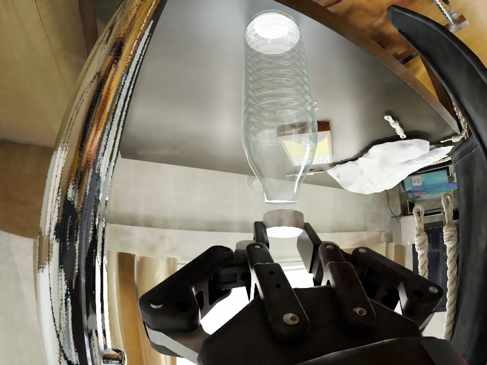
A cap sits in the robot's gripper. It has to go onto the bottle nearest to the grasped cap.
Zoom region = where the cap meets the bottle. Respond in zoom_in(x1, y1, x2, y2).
zoom_in(230, 170, 330, 270)
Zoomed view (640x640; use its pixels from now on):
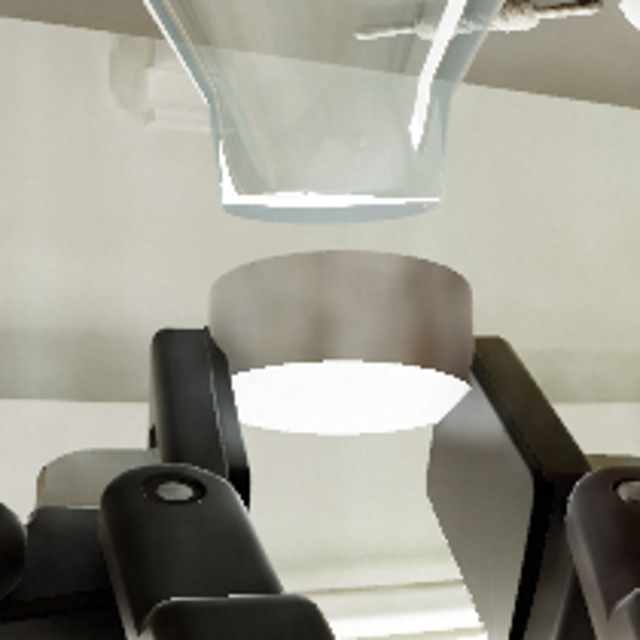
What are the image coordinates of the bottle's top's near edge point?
[331, 184]
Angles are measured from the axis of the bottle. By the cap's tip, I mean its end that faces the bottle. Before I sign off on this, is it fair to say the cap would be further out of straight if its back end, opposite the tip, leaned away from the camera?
No
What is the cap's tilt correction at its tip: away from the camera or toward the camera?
The tip needs 13° toward the camera.
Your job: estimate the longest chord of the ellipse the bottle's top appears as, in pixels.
224 px
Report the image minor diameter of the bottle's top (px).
40 px
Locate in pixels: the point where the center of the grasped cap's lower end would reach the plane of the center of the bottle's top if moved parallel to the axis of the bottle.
[338, 207]
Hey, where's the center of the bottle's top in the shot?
[332, 206]
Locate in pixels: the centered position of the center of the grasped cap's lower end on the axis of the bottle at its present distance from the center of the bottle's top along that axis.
[333, 296]
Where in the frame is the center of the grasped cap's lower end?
[340, 297]
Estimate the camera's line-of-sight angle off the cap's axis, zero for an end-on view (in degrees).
71 deg
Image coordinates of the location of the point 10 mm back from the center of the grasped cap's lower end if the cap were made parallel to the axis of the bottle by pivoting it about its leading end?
[341, 386]
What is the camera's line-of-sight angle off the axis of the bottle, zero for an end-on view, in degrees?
80 deg
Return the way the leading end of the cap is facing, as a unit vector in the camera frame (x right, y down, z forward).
[0.06, -0.89, 0.46]
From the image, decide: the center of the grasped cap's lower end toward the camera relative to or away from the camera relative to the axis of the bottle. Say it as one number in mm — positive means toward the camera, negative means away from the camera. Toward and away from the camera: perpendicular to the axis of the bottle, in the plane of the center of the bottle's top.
-0.9
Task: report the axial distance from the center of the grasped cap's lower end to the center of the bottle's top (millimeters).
10.2 mm
